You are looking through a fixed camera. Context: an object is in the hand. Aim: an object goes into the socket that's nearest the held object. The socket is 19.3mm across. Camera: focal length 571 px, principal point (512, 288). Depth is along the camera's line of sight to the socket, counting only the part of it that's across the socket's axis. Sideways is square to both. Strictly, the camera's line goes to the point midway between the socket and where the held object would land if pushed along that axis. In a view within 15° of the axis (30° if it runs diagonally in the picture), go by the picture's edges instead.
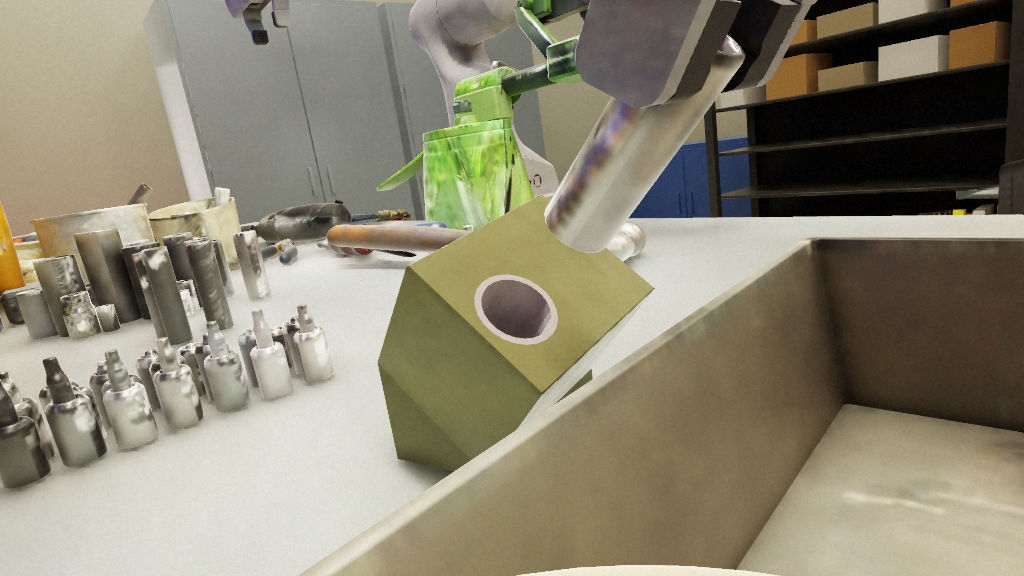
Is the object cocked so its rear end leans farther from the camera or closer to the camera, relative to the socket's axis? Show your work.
If it were straight, the object would be seen about 54° from end-on
It's seen about 57° from end-on
Its rear end leans 57 - 54 = 3° farther from the camera, so its leading end points closer to the camera
Answer: Farther
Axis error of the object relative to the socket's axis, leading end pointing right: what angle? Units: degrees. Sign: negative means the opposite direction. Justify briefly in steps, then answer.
Leading end at (576, 227)
30 mm back along its center line: (645, 122)
If it were straight, that would be at (637, 121)
The difference has a component of 7.7 px right
At about 5.0 px/mm, that's 7.7 / 5.0 = 1.5 mm
Its rear end leans asin(1.5 / 30) = 3° that way, so its leading end points left
Answer: -3
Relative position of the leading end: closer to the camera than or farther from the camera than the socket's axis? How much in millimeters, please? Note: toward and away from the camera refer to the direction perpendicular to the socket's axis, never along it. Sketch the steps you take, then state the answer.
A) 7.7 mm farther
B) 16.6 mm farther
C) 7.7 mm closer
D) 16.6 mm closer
Leading end at (576, 227), socket at (516, 307)
Gap along the axis ≈ 25.7 mm
Pushed straight in, it lands at (536, 295)
Its miss has a component of 20.6 px farther from the camera
Scale that way ≈ 2.69 px/mm
Offset = 20.6 / 2.69 = 7.7 mm
Answer: A
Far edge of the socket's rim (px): (529, 285)
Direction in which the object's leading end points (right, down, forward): [-0.39, 0.64, 0.67]
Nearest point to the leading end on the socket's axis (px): (554, 239)
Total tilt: 4°
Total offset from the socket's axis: 8.2 mm
